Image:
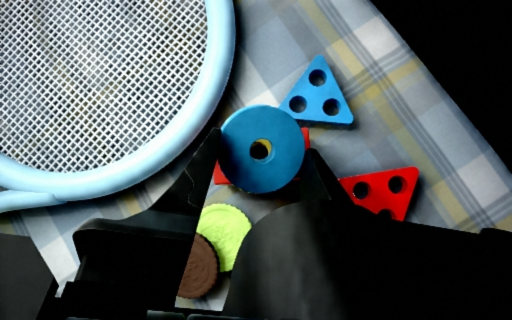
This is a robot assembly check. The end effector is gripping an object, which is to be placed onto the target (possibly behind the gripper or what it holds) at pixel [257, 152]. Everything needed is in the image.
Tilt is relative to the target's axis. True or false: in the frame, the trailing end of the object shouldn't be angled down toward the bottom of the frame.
True
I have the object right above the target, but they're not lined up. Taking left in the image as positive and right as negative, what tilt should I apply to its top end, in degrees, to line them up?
15°
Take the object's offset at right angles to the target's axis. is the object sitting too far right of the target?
yes
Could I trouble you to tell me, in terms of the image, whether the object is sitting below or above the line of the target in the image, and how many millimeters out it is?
Above, 1 mm
